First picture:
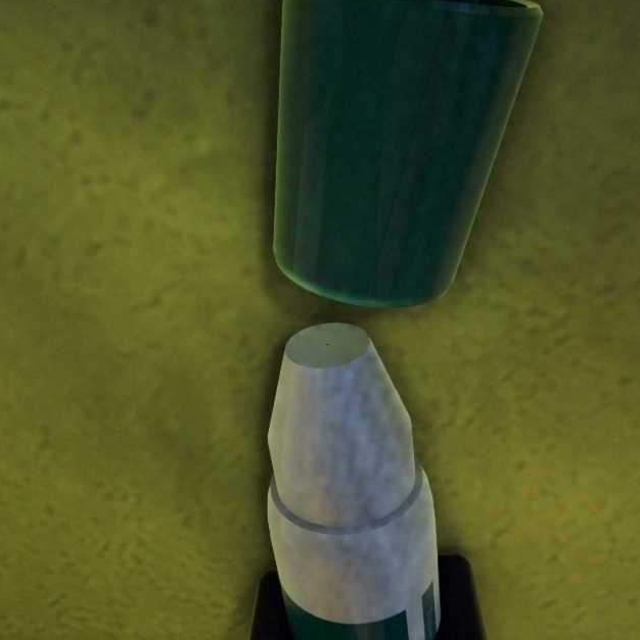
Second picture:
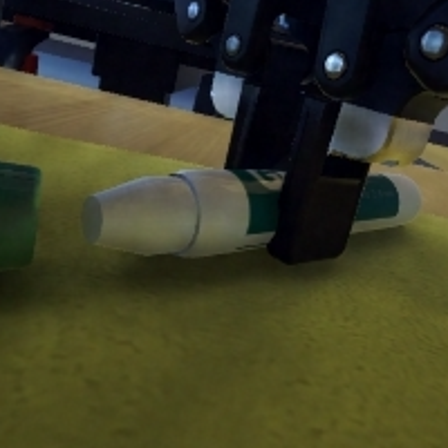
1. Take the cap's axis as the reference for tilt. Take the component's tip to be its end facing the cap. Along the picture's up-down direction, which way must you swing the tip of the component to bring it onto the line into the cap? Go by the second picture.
Upward
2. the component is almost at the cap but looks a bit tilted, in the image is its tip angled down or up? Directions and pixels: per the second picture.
its tip is angled down.
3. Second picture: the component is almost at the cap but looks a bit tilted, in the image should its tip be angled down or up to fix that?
its tip should be angled up.
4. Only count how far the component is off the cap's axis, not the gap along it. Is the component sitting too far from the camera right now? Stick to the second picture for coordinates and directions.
No
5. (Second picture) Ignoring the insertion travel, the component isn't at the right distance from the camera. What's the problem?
It's too close to the camera.
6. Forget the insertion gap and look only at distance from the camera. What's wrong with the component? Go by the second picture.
Too close to the camera.
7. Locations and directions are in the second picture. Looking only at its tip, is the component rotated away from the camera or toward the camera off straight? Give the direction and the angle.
Toward the camera, 14°
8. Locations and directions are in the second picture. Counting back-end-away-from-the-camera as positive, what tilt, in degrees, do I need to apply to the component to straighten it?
-14 degrees
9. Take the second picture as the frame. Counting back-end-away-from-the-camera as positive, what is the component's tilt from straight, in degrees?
14 degrees
